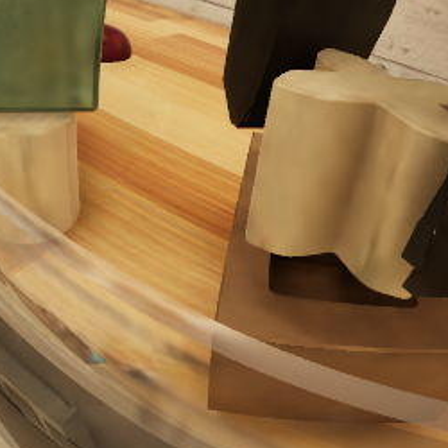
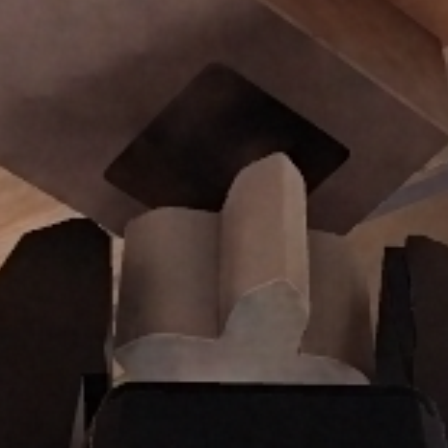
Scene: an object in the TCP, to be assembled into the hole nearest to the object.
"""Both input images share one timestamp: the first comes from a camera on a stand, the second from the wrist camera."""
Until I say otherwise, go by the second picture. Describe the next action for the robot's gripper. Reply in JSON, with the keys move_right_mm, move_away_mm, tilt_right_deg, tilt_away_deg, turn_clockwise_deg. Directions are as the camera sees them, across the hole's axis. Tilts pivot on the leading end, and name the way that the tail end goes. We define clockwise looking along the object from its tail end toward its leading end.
{"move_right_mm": -3.1, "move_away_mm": -5.7, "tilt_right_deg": 0, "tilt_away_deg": -1, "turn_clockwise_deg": -20}
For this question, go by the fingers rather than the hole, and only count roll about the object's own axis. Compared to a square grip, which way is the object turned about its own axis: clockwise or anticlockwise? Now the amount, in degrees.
33° anticlockwise
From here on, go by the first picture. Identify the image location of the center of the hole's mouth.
(340, 254)
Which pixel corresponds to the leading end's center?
(344, 228)
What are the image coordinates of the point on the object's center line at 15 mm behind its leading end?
(369, 147)
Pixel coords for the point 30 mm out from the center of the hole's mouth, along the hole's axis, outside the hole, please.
(388, 108)
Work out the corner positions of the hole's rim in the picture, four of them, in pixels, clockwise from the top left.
(273, 204), (393, 223), (420, 308), (267, 293)
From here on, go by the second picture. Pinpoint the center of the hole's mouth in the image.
(226, 164)
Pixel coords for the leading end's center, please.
(247, 244)
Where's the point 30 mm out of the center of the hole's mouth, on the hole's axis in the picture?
(222, 312)
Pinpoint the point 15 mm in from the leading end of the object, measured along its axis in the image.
(247, 321)
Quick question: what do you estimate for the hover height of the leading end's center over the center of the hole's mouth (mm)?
11
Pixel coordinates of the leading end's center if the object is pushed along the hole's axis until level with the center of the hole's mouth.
(247, 196)
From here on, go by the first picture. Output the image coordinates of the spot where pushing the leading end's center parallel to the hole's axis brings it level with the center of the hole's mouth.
(329, 274)
